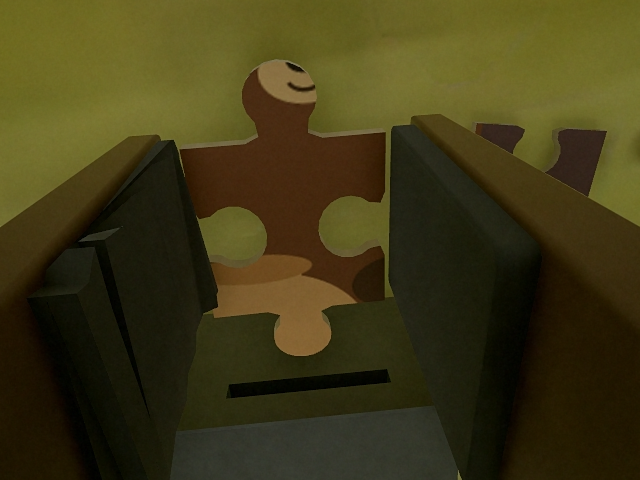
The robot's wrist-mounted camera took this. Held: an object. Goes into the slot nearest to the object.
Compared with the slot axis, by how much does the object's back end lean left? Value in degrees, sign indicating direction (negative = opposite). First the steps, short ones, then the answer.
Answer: Leading end at (304, 351)
50 mm back along its center line: (275, 60)
If it were straight, that would be at (275, 58)
The difference has a component of 0.5 px right
At about 7.29 px/mm, that's 0.5 / 7.29 = 0.1 mm
Its back end leans asin(0.1 / 50) = 0° that way
=> 0
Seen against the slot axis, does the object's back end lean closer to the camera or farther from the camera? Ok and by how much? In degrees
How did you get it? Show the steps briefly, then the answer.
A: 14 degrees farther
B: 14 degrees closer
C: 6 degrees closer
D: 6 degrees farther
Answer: If it were straight, the object would be seen about 55° from end-on
It's seen about 49° from end-on
Its back end leans 55 - 49 = 6° closer to the camera, so its leading end points farther from the camera
=> C
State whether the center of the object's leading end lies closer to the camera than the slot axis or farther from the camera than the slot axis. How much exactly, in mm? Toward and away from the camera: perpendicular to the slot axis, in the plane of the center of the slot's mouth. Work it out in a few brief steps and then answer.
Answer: Leading end at (304, 351), slot at (308, 383)
Gap along the axis ≈ 7.0 mm
Pushed straight in, it lands at (307, 382)
Its miss has a component of 1.2 px farther from the camera
Scale that way ≈ 3.48 px/mm
Offset = 1.2 / 3.48 = 0.3 mm
=> 0.3 mm farther
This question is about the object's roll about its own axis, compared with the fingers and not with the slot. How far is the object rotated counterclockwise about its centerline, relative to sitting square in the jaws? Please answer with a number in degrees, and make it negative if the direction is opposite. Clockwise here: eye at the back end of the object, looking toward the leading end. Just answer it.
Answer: 1
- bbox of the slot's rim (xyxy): [226, 368, 391, 398]
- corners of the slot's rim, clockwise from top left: (228, 384), (387, 368), (391, 382), (226, 398)
